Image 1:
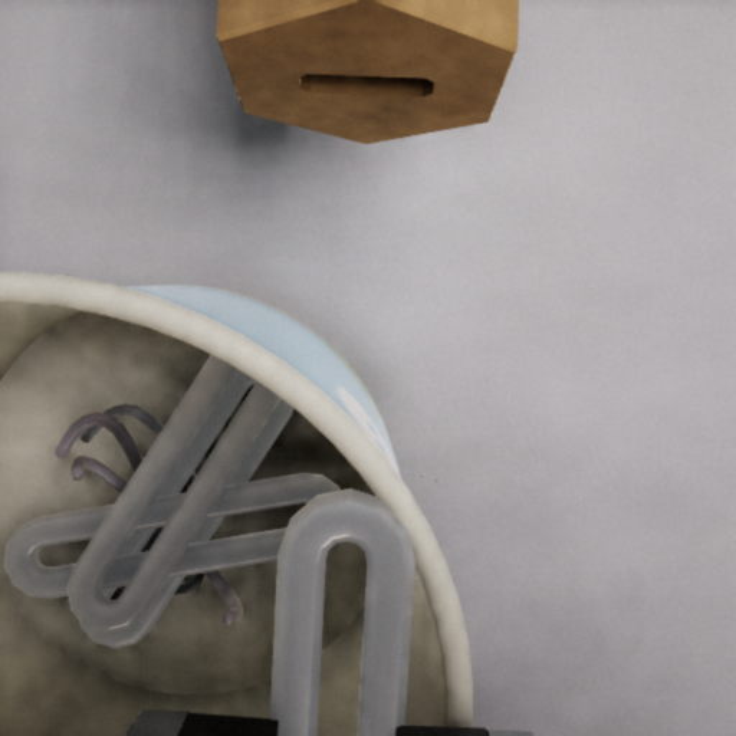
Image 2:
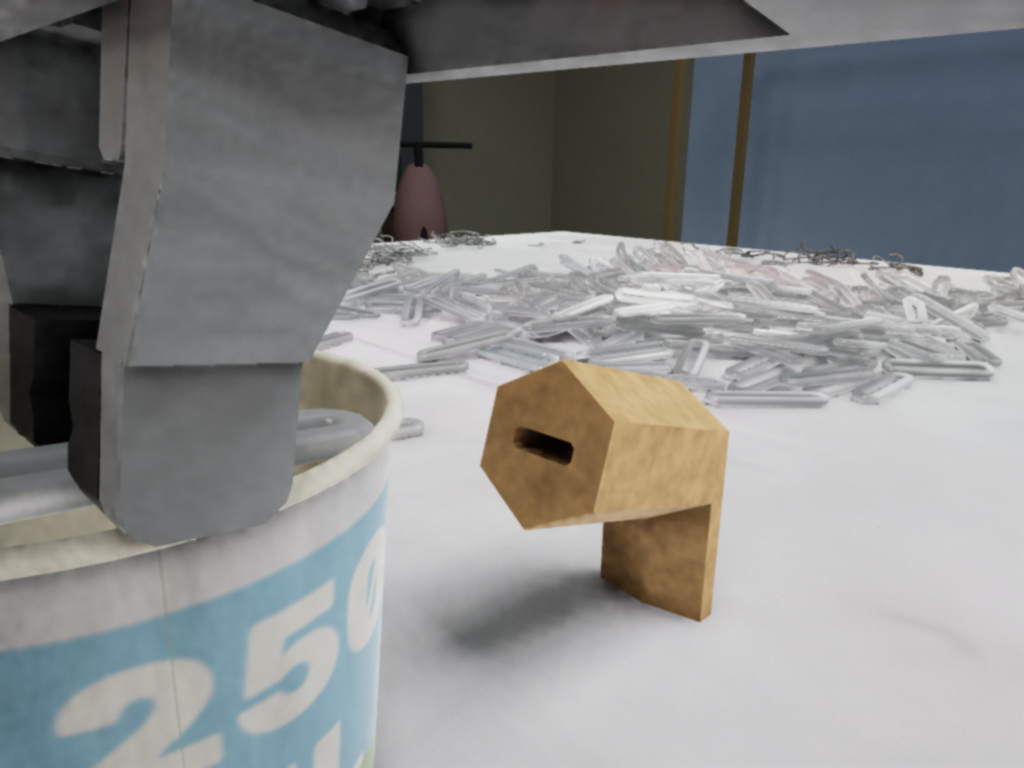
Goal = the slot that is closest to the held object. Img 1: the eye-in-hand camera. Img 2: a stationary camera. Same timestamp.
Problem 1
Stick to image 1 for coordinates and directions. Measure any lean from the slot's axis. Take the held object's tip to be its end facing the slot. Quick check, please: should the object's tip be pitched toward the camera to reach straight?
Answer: No

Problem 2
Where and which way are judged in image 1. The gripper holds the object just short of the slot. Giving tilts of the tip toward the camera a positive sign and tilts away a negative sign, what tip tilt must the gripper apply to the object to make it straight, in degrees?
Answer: -11°

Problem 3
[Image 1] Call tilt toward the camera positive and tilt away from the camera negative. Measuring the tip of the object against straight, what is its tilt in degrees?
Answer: +11°

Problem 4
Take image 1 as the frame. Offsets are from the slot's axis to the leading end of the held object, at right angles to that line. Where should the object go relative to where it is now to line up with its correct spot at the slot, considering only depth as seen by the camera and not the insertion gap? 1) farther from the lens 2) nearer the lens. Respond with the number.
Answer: 1

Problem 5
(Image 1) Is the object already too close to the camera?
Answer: Yes

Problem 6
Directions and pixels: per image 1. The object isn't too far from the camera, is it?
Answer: No, it isn't.
